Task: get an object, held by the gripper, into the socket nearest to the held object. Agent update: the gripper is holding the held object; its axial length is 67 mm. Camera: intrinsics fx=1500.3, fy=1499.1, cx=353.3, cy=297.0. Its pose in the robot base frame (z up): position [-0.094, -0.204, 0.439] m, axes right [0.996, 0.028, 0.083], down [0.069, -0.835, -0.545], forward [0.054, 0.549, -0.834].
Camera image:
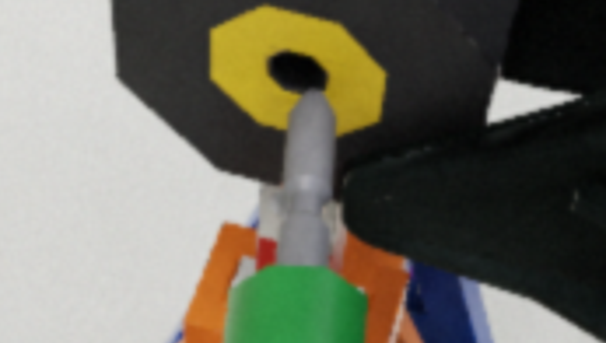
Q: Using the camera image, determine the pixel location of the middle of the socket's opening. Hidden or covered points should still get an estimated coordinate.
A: (297, 75)
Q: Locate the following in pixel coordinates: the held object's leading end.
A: (314, 96)
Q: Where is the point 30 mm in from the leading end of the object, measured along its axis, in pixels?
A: (300, 284)
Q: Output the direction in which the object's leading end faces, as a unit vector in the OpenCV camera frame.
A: [0.04, -0.78, 0.62]
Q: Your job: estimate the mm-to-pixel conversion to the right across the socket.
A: 8.1
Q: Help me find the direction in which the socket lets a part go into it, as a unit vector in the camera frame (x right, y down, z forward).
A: [0.24, -0.81, 0.53]
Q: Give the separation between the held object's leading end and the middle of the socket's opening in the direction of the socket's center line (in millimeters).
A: 1.4 mm
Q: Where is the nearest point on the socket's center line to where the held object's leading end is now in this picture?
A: (294, 83)
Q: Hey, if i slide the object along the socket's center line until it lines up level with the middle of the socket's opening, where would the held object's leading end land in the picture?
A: (317, 88)
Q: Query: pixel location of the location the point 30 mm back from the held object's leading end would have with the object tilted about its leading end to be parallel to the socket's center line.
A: (246, 292)
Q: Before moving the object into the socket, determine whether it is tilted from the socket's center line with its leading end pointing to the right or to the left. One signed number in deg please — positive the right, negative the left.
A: -10
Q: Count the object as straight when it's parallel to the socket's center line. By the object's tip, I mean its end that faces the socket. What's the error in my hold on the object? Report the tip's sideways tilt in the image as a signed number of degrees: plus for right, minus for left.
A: -10°
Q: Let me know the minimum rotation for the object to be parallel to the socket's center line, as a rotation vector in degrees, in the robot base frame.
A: [6, -1, -12]
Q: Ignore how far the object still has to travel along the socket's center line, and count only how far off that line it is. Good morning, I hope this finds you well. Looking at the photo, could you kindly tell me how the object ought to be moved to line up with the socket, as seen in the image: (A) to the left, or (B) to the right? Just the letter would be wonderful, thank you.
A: A
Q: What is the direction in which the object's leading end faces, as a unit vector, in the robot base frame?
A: [0.02, 1.00, -0.09]
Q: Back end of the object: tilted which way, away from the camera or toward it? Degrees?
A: Toward the camera, 8°
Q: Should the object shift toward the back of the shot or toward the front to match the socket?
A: Toward the front
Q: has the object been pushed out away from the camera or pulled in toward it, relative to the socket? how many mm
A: pushed out away from the camera, 1.0 mm
